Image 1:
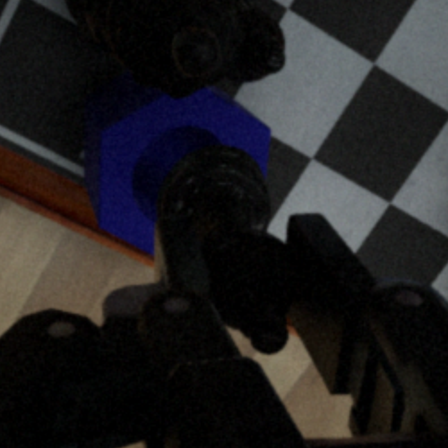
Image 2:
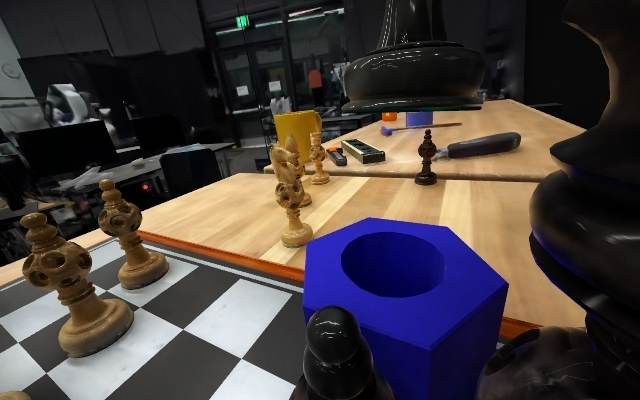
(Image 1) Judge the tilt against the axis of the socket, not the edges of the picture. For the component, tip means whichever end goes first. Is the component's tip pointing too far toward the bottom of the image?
No

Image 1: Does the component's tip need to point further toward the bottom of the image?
Yes

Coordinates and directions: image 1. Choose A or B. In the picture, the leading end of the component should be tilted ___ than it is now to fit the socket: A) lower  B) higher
A

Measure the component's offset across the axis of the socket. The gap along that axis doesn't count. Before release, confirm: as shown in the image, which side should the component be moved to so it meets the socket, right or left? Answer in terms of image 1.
Right

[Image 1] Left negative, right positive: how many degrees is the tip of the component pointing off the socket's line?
5°

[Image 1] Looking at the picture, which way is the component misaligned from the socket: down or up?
Up

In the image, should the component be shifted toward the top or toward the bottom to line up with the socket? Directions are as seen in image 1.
Toward the bottom
